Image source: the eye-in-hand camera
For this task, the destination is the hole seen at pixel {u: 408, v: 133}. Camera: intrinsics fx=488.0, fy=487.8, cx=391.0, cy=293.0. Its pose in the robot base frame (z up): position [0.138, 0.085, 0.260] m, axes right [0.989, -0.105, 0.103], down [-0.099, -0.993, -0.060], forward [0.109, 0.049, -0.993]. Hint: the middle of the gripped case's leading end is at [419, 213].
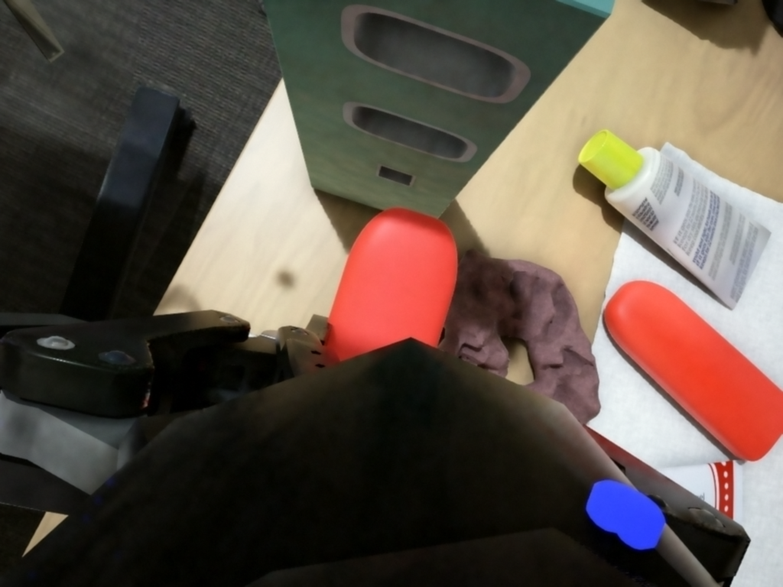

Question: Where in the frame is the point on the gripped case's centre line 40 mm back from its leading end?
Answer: [385, 321]
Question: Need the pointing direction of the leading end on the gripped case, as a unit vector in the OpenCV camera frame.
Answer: [0.29, -0.95, -0.14]
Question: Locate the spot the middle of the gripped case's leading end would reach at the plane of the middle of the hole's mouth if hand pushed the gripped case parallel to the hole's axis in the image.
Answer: [435, 159]
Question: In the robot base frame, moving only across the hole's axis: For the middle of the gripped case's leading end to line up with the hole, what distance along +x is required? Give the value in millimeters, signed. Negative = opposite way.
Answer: -10.9
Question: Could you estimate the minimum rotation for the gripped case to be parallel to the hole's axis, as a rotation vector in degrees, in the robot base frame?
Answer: [-12, 5, -1]
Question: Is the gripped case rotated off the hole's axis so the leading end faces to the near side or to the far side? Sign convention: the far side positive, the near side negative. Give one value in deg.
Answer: -13
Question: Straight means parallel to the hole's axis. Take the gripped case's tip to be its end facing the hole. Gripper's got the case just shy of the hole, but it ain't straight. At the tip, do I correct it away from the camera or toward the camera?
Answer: Away
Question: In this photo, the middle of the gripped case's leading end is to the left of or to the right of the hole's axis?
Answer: right
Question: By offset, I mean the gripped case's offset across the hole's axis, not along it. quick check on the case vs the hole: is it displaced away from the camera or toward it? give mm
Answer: away from the camera, 13.6 mm
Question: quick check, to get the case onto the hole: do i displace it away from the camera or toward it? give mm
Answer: toward the camera, 13.6 mm
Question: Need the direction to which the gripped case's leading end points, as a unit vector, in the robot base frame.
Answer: [0.37, 0.90, 0.23]
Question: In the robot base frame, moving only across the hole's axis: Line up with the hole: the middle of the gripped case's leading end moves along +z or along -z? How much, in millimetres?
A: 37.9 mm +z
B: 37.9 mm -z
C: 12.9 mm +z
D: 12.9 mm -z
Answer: C
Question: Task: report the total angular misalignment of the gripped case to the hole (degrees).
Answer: 13°
